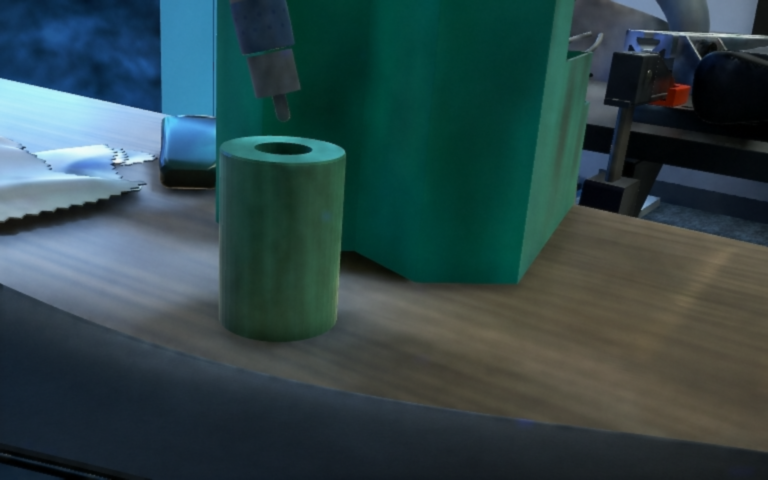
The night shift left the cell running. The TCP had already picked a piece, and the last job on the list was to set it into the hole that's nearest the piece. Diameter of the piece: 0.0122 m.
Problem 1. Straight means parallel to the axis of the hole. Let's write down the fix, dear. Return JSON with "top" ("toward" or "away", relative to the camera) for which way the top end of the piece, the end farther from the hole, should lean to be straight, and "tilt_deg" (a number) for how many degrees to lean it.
{"top": "toward", "tilt_deg": 5}
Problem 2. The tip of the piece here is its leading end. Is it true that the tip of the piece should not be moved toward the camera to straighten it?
Yes
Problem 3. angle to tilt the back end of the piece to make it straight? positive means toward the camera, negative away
+5°
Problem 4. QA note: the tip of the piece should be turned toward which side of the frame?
Left
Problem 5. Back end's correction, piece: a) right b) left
a
